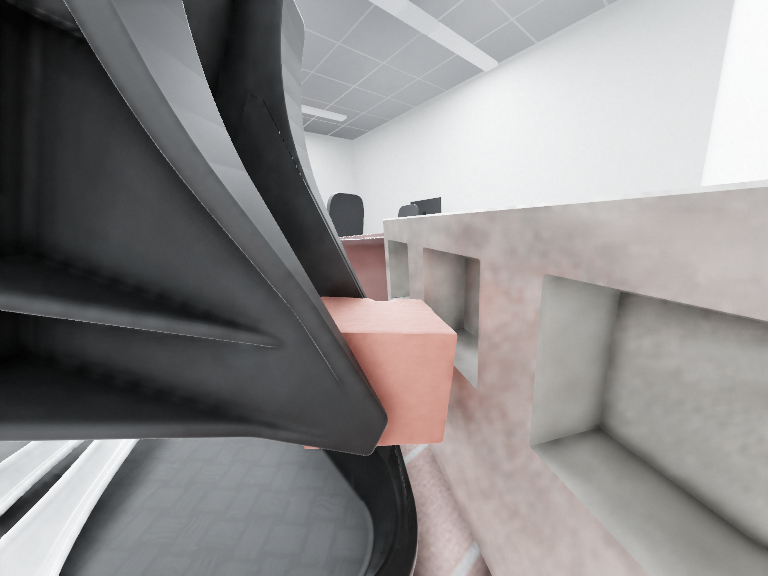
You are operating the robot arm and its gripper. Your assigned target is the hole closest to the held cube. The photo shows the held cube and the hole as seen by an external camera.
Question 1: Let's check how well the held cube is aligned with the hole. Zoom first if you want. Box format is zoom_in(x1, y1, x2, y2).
zoom_in(240, 120, 610, 490)
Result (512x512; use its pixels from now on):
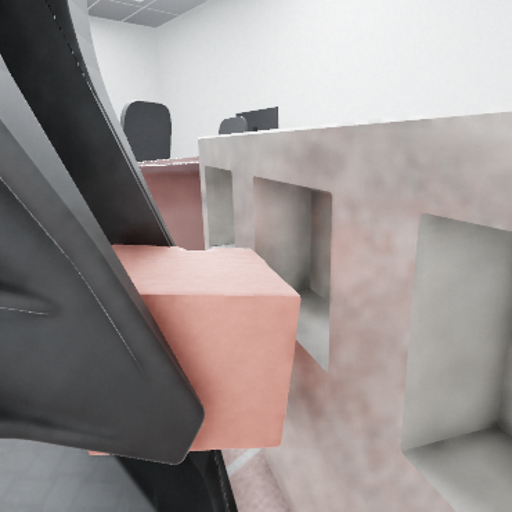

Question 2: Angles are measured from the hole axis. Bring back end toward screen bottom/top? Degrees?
Toward screen bottom, 10°

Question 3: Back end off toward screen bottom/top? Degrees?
Toward screen top, 10°

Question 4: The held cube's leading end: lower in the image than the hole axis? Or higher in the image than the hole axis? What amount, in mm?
15 mm lower

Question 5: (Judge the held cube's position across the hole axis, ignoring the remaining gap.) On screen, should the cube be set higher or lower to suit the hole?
higher

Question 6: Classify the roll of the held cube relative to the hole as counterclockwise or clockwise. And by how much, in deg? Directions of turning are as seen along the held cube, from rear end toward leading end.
1 deg counterclockwise

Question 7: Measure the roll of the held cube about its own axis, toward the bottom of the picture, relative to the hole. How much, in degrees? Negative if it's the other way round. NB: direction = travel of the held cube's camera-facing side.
-1

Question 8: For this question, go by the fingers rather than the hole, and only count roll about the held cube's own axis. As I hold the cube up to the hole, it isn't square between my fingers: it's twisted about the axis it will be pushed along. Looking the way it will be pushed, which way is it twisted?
Counterclockwise

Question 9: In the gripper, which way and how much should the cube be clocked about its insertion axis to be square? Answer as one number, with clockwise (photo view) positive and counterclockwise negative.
5°

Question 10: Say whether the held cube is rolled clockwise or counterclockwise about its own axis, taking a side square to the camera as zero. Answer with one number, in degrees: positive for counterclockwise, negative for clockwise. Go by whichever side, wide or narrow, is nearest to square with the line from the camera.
-27

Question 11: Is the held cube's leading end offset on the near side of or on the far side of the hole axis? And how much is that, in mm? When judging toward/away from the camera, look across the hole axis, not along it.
8 mm to the far side

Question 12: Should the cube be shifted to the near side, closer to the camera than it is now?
Yes

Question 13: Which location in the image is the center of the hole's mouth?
[284, 258]

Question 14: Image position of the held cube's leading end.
[266, 332]

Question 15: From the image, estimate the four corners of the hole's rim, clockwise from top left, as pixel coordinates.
[252, 175], [332, 192], [328, 374], [256, 297]

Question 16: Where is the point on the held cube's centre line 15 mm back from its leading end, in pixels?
[200, 332]

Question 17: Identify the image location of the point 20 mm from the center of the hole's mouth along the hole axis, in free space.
[194, 271]

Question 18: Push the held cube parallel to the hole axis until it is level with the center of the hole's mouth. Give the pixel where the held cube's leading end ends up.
[284, 329]
